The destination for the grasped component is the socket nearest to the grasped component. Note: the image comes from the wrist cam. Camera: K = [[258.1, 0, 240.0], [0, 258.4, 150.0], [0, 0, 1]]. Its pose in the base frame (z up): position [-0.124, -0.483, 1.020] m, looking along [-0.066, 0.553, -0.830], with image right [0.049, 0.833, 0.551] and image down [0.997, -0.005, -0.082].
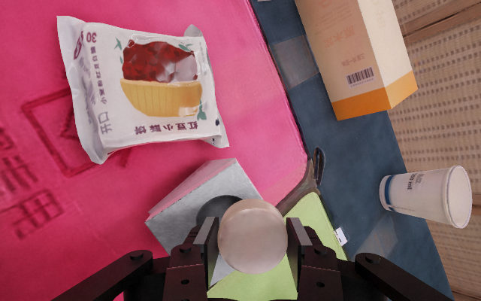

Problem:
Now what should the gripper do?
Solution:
Swing the grasped component's rear end 7 deg to the right, pivoting on its leading end. Shift the grasped component 16 mm to the left. Then guide it straight in.
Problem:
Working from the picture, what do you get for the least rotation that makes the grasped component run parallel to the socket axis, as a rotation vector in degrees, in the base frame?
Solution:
[-7, -1, 1]
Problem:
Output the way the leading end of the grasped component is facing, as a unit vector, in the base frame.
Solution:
[-0.17, 0.60, -0.78]
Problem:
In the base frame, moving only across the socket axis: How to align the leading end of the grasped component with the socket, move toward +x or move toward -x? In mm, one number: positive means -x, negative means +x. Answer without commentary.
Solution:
-2
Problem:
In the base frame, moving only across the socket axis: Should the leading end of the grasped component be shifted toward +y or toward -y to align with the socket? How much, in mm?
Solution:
-y, 14 mm
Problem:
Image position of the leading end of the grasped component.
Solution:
(252, 230)
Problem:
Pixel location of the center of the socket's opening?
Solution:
(226, 225)
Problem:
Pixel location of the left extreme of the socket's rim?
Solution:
(195, 231)
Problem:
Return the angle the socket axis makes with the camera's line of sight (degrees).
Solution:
22 deg
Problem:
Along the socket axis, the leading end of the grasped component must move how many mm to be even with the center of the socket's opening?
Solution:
14 mm
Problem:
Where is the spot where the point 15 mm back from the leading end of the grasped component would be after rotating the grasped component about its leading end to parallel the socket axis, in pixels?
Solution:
(255, 241)
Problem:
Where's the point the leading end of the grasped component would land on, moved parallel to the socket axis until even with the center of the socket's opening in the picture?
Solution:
(250, 221)
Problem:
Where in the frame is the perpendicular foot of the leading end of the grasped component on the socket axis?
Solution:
(226, 234)
